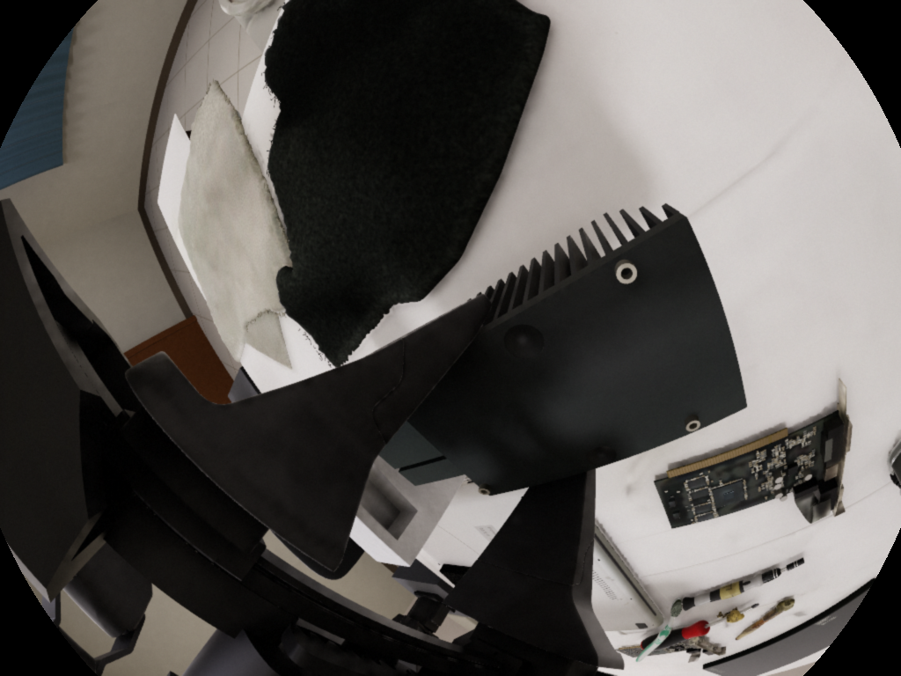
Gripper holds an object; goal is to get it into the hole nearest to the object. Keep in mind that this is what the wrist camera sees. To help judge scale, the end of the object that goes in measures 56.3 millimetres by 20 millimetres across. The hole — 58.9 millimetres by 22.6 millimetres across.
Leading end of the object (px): (381, 434)
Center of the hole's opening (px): (372, 489)
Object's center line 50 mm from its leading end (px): (462, 400)
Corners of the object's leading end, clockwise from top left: (349, 378), (428, 454), (415, 485), (326, 407)
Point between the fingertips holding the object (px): (530, 374)
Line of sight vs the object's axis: 40°
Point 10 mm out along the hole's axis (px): (382, 488)
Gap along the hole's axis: 28.8 mm
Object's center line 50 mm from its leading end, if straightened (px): (456, 404)
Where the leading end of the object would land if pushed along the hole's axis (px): (353, 444)
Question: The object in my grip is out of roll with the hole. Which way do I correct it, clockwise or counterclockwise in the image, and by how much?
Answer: Clockwise, by 10°.
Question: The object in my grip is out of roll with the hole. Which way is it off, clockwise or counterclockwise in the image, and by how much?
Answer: Counterclockwise, by 10°.
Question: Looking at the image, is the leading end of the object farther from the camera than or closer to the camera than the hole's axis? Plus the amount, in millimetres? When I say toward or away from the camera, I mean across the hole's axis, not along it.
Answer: Closer, 4.1 mm
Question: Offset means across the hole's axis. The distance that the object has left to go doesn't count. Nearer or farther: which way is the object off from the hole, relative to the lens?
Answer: Nearer
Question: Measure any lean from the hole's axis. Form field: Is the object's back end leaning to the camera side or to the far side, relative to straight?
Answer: The back end leans 5° to the far side.
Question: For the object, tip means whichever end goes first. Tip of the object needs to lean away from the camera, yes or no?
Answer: Yes
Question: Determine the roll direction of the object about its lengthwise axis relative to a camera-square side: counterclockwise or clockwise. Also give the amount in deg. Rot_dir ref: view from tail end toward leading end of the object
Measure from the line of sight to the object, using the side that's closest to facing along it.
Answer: Counterclockwise, 31°
